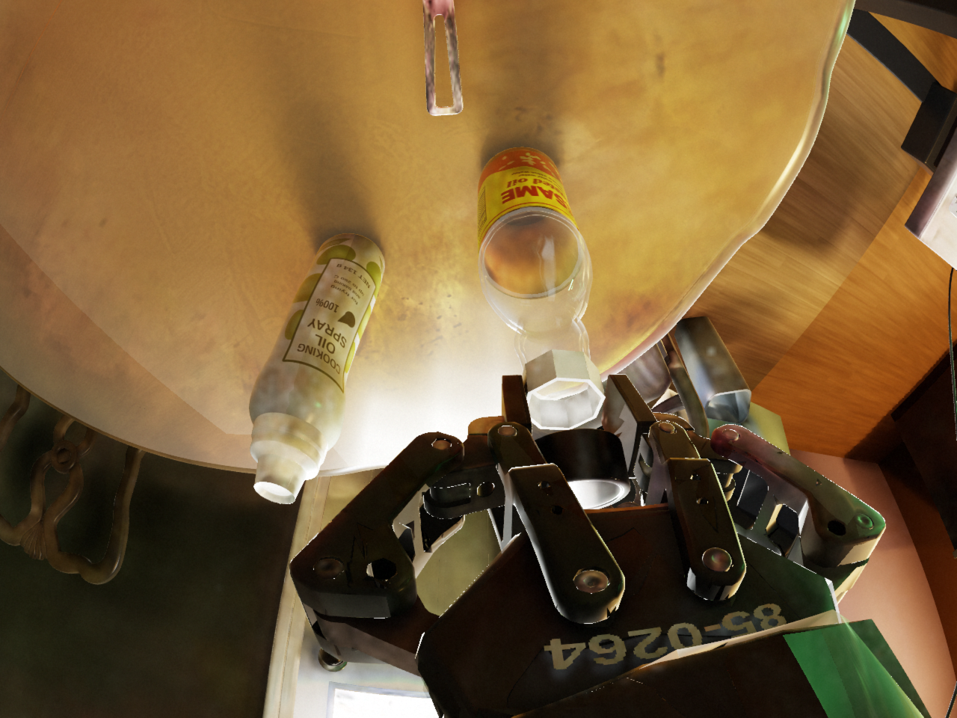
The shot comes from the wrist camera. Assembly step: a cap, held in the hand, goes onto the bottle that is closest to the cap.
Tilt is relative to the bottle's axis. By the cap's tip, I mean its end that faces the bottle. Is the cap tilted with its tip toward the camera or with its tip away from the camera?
It's tilted 9° with its tip toward the camera.
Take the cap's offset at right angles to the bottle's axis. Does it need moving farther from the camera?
No.
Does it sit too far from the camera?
Yes.
